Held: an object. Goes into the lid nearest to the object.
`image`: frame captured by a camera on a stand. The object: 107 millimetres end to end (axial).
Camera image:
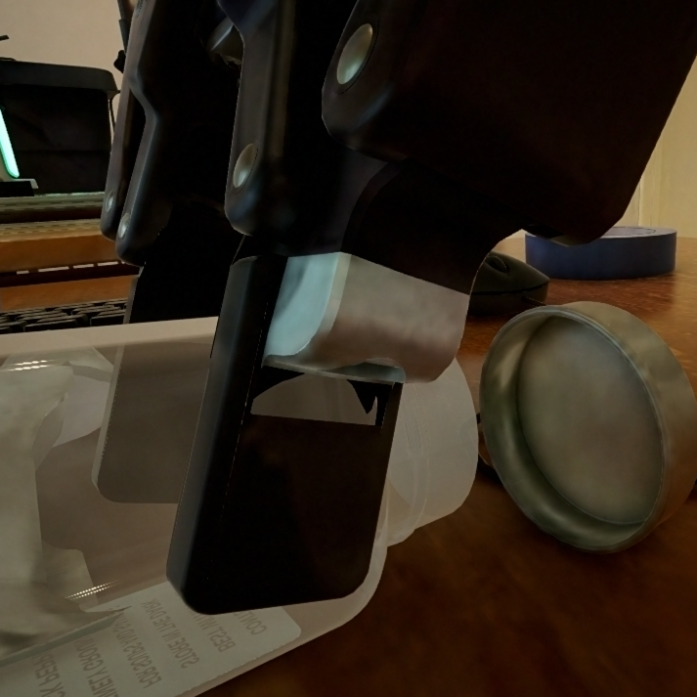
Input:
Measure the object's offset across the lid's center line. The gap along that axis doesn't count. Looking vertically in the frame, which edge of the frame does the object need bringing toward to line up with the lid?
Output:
The bottom edge

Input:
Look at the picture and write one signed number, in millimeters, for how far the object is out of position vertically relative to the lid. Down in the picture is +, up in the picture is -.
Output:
-11 mm

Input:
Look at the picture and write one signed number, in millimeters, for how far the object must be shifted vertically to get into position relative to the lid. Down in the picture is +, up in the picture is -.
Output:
+11 mm

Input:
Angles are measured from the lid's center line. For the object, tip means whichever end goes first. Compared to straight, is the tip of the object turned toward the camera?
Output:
No

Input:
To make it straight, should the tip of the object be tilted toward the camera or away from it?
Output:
The tip should be tilted 2° toward the camera.

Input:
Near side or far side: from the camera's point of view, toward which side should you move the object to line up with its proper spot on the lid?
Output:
Near side

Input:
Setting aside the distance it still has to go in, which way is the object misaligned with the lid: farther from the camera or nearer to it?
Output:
Farther

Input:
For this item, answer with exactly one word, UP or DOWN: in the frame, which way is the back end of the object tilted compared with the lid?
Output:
UP
